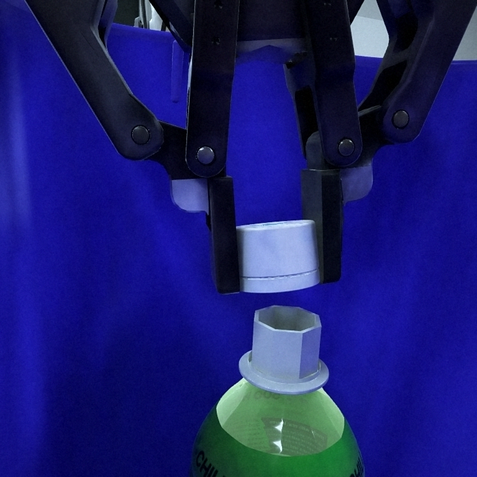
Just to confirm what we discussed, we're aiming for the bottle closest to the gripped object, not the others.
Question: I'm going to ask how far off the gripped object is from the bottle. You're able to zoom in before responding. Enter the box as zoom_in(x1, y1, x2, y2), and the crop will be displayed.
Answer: zoom_in(170, 170, 370, 370)
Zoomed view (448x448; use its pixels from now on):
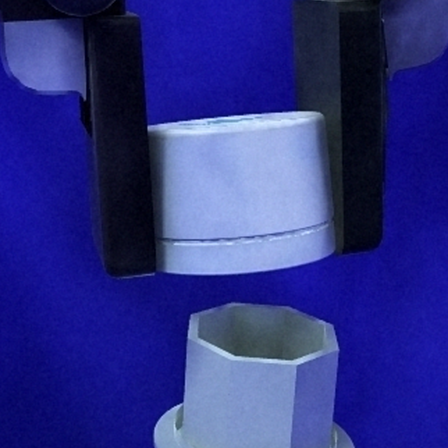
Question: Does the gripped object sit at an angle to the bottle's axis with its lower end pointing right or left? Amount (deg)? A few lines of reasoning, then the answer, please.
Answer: Lower end at (237, 255)
20 mm back along its center line: (226, 125)
If it were straight, that would be at (245, 127)
The difference has a component of 20.1 px left
At about 6.68 px/mm, that's 20.1 / 6.68 = 3.0 mm
Its top leans asin(3.0 / 20) = 9° that way, so its lower end points right
=> Right, 9 degrees
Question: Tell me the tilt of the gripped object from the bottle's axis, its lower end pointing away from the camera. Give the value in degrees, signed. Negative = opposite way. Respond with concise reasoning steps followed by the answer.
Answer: If it were straight, the gripped object would be seen about 72° from end-on
It's seen about 79° from end-on
Its top leans 79 - 72 = 7° away from the camera, so its lower end points toward the camera
=> -7
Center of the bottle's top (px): (261, 331)
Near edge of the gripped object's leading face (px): (232, 276)
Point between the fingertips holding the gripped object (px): (233, 249)
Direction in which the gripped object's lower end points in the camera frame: [0.09, 0.99, 0.08]
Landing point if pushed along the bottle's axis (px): (232, 332)
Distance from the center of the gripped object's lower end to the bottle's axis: 4.7 mm
